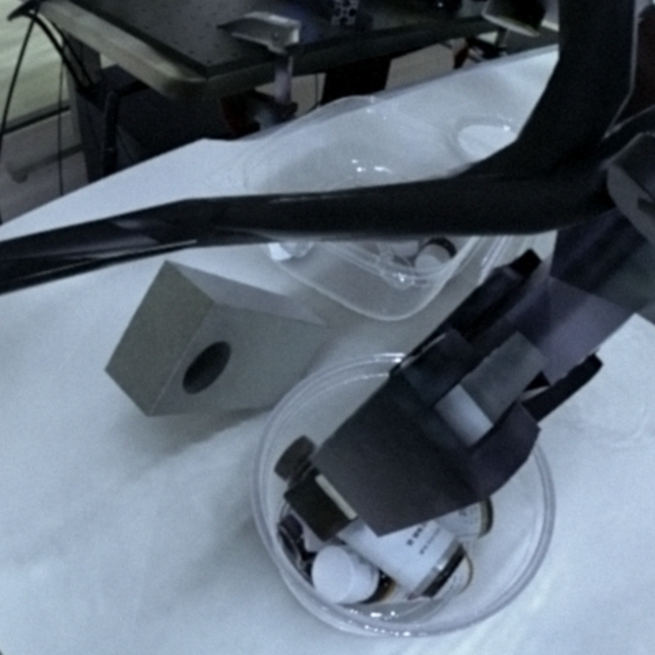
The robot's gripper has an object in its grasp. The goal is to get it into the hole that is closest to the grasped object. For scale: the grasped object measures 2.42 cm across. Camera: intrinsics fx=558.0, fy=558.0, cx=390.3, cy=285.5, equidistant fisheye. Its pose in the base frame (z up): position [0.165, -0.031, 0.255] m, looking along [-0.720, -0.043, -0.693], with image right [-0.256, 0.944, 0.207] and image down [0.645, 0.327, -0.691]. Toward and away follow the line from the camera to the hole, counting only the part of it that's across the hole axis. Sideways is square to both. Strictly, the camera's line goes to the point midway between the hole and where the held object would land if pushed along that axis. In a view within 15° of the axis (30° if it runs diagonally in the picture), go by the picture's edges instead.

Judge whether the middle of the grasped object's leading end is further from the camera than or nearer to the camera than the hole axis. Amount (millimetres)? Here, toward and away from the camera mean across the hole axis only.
further, 5.9 mm

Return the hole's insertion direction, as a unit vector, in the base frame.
[-0.36, -0.93, 0.00]

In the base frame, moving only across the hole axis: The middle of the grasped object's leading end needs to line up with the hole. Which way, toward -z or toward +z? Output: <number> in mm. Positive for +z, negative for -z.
7.0

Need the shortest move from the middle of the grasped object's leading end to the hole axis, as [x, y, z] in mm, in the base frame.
[-1.2, 0.4, 7.0]
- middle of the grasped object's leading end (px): [290, 454]
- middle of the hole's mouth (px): [207, 368]
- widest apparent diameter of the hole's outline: 66 px
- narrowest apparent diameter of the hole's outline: 30 px
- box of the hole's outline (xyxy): [182, 340, 231, 394]
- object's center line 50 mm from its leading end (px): [401, 541]
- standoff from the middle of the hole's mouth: 44.8 mm
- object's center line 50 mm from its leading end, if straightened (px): [401, 541]
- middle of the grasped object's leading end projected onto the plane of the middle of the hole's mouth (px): [205, 380]
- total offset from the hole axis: 7.1 mm
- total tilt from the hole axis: 0.4°
